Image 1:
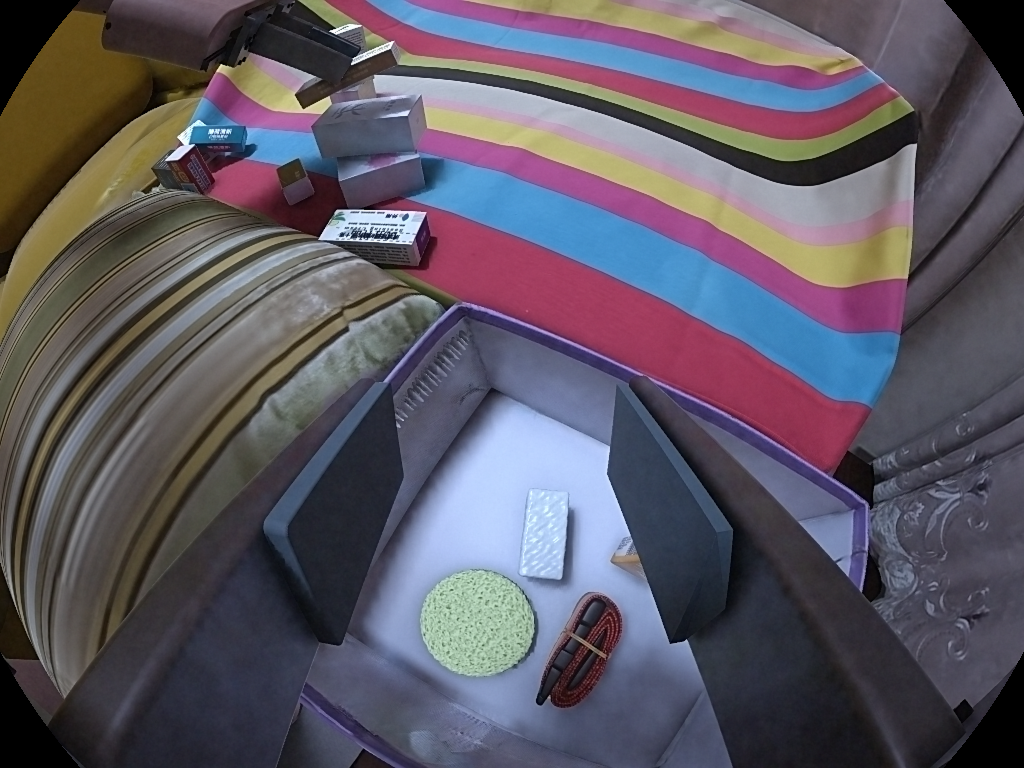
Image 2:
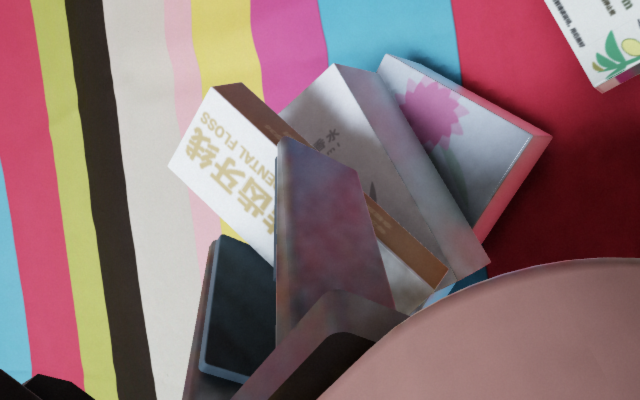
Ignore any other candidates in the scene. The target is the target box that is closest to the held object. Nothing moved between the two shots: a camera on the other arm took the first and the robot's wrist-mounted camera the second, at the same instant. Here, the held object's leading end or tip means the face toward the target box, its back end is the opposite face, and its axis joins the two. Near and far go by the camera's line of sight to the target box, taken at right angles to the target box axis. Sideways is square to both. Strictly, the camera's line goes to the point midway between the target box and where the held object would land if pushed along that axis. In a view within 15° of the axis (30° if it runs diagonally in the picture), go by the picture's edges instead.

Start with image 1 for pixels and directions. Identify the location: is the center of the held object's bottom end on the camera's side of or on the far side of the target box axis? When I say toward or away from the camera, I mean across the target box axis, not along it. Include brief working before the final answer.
Image 1: leading end at (351, 80), target box at (365, 108)
Image 2: leading end at (313, 207), target box at (347, 197)
Let g be the gap along the axis, d the offset away from image 1's camera, and s the offset to the right in image 1
s ≈ -5.3 mm
In image 1 it looks 25.5 mm out along the axis: 0.93 g + 0.38 d = 25.5
In image 2 it looks 1.5 mm across the axis (down is positive): 0.77 d - 0.64 s = 1.5
Solving: g = 28.4 mm, d = -2.5 mm
Answer: camera's side
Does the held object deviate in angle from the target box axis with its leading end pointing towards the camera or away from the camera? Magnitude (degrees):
6° towards
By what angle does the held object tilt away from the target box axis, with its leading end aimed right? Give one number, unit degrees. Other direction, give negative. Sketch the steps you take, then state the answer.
Leading end at (351, 80)
10 mm back along its center line: (346, 70)
If it were straight, that would be at (349, 69)
The difference has a component of 2.9 px left
At about 1.36 px/mm, that's 2.9 / 1.36 = 2.1 mm
Its back end leans asin(2.1 / 10) = 12° that way, so its leading end points right
Answer: 12
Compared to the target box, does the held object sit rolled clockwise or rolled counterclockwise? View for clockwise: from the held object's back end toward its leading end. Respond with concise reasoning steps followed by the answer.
Across its leading end, its midline runs from (307, 103) to (400, 60)
Matched to the target box, that would run from (312, 98) to (397, 64)
So it's rolled about 14° counterclockwise
Answer: counterclockwise
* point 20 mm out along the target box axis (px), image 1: (360, 87)
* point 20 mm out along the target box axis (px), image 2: (313, 202)
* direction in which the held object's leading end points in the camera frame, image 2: [0.44, -0.28, 0.85]
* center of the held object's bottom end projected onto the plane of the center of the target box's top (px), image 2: (362, 199)
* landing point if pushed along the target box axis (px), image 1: (359, 111)
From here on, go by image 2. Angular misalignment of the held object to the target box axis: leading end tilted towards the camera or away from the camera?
away
